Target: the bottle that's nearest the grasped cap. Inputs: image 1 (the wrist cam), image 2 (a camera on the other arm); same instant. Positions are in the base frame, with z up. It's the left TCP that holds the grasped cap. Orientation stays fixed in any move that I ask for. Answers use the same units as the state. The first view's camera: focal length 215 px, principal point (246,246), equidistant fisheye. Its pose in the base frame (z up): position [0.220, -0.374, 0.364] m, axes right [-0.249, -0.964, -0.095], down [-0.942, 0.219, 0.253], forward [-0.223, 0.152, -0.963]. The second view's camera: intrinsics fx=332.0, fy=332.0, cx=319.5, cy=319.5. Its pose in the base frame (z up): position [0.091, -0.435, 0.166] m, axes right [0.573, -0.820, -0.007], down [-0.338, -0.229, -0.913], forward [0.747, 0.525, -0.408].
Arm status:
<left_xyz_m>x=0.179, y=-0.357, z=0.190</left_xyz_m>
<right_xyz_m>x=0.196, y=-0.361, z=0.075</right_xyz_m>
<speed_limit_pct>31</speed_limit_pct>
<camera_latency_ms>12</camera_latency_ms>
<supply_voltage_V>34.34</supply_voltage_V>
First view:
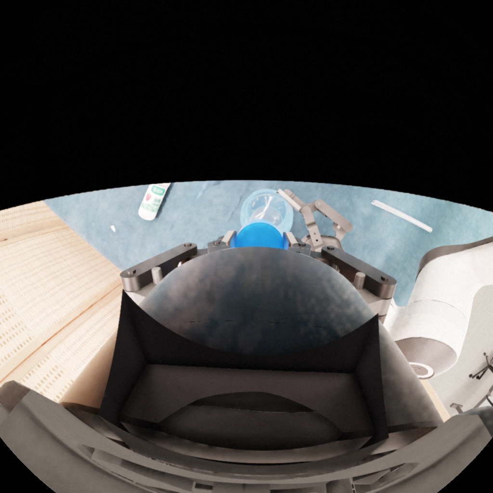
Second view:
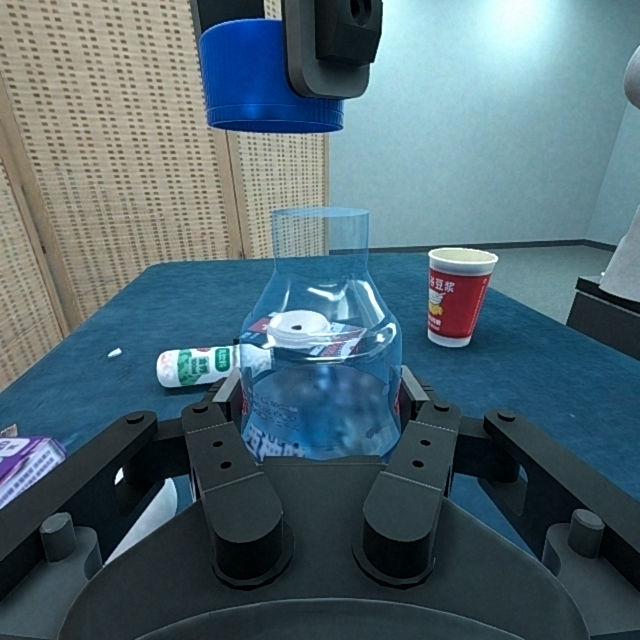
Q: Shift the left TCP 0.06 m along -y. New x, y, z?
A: x=0.179, y=-0.417, z=0.190

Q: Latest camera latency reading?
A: 12 ms

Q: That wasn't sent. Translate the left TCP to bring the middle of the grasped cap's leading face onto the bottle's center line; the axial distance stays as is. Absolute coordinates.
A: x=0.190, y=-0.365, z=0.190
